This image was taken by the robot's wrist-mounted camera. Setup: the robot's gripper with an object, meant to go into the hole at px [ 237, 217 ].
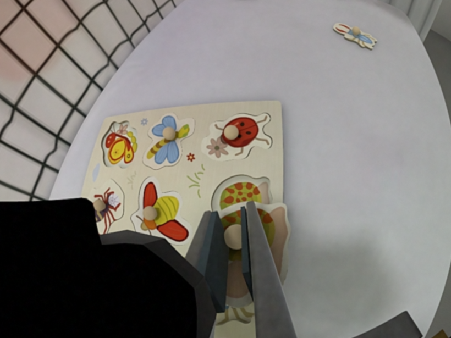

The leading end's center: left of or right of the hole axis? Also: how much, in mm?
8.3 mm right
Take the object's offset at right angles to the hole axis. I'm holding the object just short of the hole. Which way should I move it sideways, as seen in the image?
Left.
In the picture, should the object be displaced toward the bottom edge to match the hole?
No
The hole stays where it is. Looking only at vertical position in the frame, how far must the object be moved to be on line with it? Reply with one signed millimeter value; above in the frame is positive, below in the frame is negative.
+25.9 mm
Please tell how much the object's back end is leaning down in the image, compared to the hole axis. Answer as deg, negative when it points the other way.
-28
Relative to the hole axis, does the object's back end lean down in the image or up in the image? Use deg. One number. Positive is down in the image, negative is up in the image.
-28
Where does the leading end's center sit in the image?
[239, 256]
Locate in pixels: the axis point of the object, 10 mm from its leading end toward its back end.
[235, 249]
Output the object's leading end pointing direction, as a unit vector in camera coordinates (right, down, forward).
[0.26, 0.74, 0.62]
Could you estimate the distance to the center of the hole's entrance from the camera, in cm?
15.4 cm
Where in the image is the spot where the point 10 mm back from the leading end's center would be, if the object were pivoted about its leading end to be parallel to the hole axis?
[236, 259]
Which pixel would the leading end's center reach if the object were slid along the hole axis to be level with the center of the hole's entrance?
[248, 250]
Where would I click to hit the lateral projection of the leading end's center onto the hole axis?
[223, 208]
